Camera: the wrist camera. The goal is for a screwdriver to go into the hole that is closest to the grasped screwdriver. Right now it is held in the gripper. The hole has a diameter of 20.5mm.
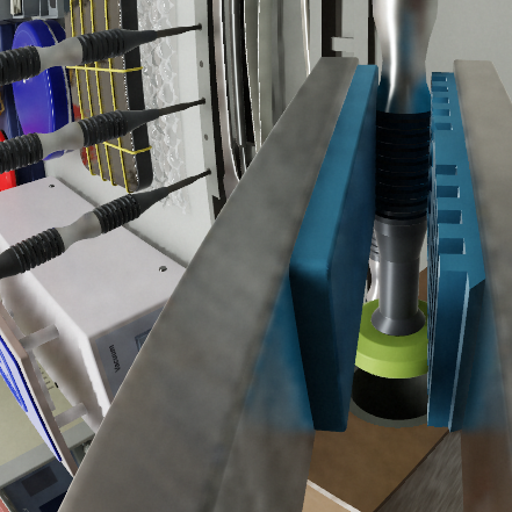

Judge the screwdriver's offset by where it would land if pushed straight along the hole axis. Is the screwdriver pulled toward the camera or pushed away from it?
pulled
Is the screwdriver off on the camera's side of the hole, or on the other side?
the camera's side
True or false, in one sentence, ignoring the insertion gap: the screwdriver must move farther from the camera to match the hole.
True, it must move farther from the camera.
